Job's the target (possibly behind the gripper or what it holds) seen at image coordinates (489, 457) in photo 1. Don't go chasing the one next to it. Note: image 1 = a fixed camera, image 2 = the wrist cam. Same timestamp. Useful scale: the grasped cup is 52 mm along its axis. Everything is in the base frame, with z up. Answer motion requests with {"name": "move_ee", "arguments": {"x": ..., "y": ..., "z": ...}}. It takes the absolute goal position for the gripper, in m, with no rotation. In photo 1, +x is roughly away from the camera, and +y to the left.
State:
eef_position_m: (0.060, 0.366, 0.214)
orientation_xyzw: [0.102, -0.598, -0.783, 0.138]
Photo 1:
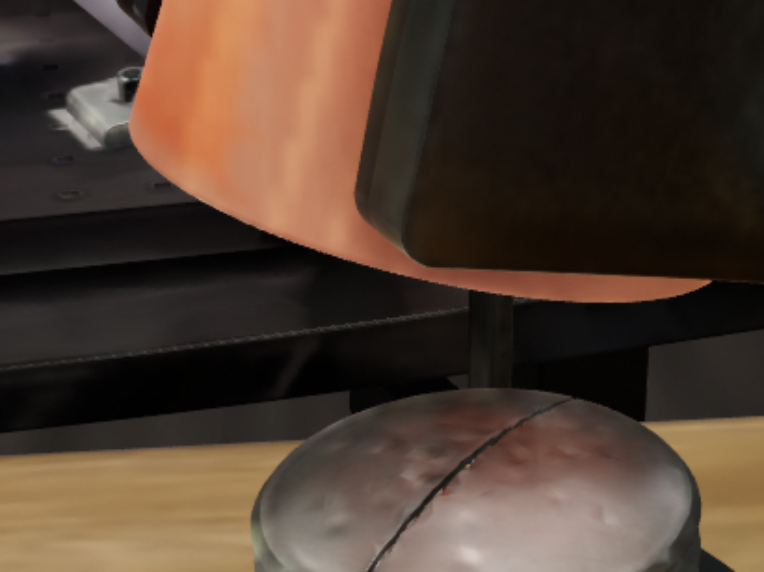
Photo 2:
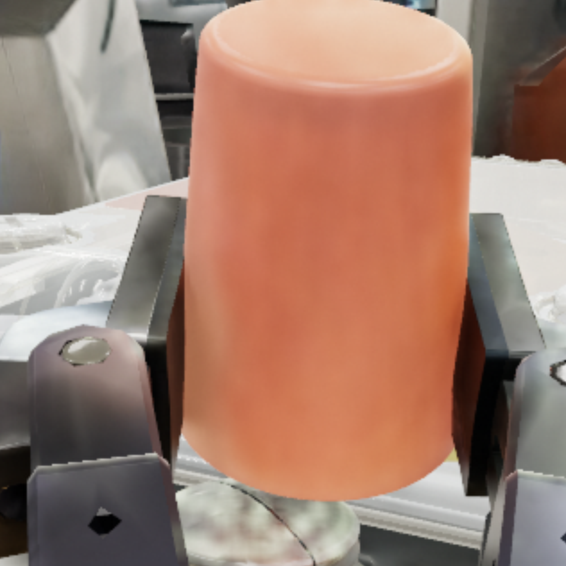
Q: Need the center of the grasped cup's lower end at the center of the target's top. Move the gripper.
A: {"name": "move_ee", "arguments": {"x": 0.052, "y": 0.363, "z": 0.198}}

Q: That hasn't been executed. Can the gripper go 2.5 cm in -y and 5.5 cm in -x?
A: {"name": "move_ee", "arguments": {"x": 0.005, "y": 0.341, "z": 0.214}}
